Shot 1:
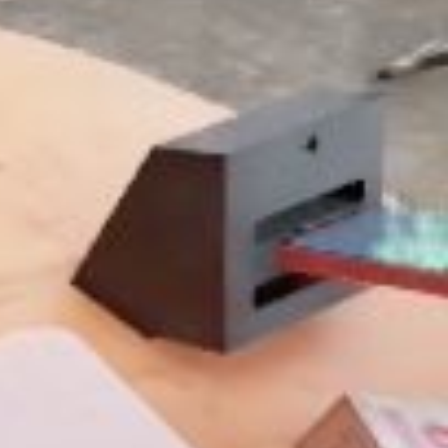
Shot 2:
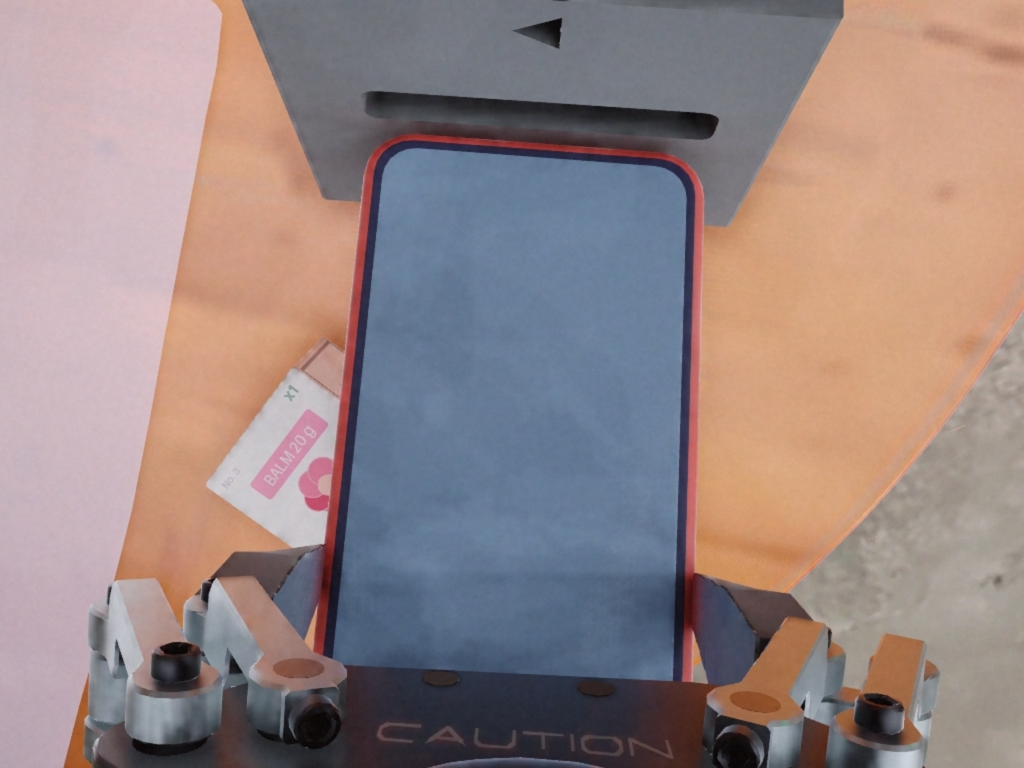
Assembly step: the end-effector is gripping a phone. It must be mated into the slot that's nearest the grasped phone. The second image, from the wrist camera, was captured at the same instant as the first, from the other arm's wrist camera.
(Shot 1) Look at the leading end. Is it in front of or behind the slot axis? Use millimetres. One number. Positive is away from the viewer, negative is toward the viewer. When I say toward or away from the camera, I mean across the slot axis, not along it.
4.2
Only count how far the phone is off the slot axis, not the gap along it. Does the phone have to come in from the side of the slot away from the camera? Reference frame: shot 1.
Yes
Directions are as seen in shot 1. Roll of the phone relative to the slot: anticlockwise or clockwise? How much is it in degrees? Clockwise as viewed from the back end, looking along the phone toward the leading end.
Clockwise, 1.5 degrees
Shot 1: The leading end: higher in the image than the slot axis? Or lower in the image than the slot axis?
Lower
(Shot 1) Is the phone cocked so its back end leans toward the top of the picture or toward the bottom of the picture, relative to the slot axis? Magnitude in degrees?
Up, 0.6 degrees
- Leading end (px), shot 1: (316, 233)
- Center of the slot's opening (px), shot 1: (310, 211)
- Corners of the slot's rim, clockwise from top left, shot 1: (254, 221), (365, 176), (364, 200), (253, 246)
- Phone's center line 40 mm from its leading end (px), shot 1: (425, 250)
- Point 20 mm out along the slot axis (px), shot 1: (362, 218)
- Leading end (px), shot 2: (536, 149)
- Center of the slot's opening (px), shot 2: (539, 115)
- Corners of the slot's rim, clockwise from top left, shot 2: (358, 89), (721, 114), (710, 140), (365, 117)
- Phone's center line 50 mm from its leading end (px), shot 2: (523, 356)
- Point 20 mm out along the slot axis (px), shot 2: (533, 198)
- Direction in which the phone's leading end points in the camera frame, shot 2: [0.07, -0.97, 0.24]
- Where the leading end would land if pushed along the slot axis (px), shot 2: (537, 138)
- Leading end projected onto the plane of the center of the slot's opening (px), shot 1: (309, 232)
